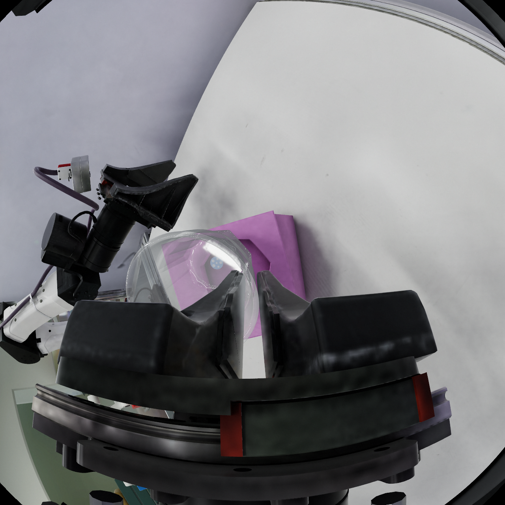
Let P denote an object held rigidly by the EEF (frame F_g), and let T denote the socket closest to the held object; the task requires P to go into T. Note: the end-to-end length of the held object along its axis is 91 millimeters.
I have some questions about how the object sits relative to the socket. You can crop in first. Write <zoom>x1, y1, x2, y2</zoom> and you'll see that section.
<zoom>120, 160, 310, 350</zoom>
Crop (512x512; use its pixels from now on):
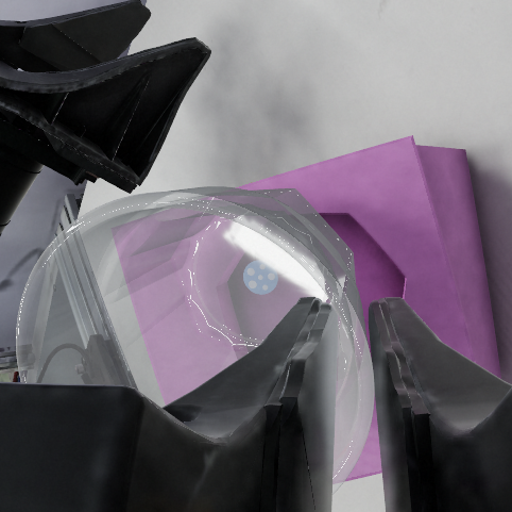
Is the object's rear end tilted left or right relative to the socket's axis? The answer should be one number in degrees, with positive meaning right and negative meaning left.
0
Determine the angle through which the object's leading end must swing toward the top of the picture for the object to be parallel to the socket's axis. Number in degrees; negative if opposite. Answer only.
-9
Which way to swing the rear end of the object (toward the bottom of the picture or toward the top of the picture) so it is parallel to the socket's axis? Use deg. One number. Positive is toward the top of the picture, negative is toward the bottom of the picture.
+9
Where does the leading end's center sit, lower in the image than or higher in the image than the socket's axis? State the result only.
Higher
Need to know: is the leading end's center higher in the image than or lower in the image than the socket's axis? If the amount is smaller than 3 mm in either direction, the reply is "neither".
Higher
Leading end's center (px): [261, 276]
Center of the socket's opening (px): [310, 305]
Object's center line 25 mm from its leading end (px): [245, 297]
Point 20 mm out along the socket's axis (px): [302, 314]
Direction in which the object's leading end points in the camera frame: [0.06, -0.23, 0.97]
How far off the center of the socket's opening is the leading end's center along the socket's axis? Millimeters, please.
Unclear from nearly end-on: roughly 0 to 20 mm. A look from the side would help.
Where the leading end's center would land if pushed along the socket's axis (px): [264, 274]
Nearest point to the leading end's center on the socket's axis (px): [308, 307]
